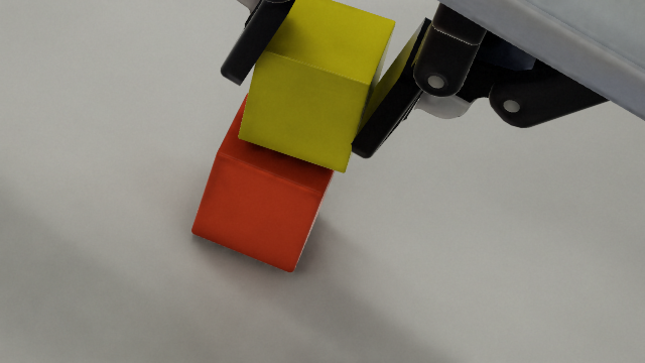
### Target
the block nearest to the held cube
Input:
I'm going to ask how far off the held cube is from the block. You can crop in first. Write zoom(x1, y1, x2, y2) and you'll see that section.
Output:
zoom(160, 0, 450, 290)
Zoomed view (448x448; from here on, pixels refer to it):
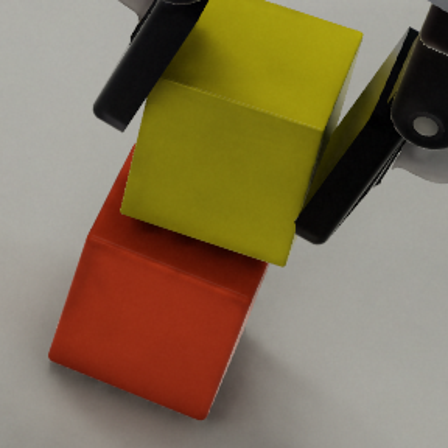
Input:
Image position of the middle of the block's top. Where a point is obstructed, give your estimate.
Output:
(192, 216)
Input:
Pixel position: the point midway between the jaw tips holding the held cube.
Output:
(221, 147)
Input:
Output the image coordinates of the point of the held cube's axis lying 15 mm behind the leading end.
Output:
(242, 122)
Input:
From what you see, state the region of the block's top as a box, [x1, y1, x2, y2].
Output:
[85, 136, 295, 300]
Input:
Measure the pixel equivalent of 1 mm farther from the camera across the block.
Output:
3.7
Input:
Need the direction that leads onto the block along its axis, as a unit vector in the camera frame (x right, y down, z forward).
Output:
[-0.26, 0.72, 0.65]
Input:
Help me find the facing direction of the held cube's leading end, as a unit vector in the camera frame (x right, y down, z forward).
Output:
[-0.21, 0.74, 0.64]
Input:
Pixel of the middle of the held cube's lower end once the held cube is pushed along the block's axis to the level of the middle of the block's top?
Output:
(218, 205)
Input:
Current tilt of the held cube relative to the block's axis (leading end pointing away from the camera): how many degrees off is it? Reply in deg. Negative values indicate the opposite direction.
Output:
-1
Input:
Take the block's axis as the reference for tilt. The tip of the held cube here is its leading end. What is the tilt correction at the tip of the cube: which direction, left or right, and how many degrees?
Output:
Left, 3°
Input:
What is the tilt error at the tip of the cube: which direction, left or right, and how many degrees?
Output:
Right, 3°
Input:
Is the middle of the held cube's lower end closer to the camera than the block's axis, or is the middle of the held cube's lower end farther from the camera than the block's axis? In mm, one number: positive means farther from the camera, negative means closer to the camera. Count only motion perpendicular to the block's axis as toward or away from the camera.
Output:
5.1
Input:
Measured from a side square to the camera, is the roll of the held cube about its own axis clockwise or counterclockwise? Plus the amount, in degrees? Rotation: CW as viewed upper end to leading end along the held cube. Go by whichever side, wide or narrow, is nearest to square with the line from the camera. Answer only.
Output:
6° clockwise
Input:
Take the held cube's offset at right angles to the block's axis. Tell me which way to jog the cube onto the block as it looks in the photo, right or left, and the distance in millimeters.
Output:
Left, 3.6 millimeters
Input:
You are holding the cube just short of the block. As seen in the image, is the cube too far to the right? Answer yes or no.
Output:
Yes
